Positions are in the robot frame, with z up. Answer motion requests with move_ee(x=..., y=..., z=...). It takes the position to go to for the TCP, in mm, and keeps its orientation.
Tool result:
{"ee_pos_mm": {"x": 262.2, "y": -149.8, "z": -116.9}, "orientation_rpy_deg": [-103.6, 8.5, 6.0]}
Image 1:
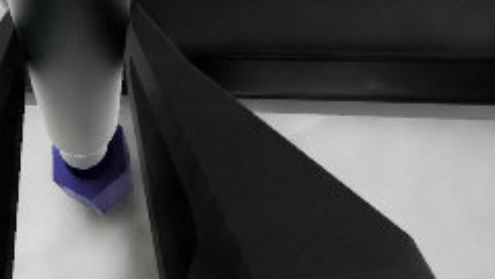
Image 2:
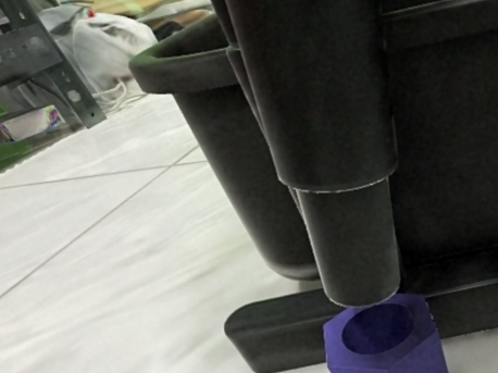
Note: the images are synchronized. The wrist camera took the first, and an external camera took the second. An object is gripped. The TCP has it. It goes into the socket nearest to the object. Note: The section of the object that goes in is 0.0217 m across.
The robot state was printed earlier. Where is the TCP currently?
{"x": 262.2, "y": -149.8, "z": -116.9}
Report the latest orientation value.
[-103.6, 8.5, 6.0]
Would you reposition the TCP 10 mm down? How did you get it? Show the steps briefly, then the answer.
Now at {"x": 262.2, "y": -149.8, "z": -116.9}
Move by {"x": 0.0, "y": 0.0, "z": -10.0}
x: 262.2 + 0.0 = 262.2
y: -149.8 + 0.0 = -149.8
z: -116.9 - 10.0 = -126.9
Final answer: move_ee(x=262.2, y=-149.8, z=-126.9)
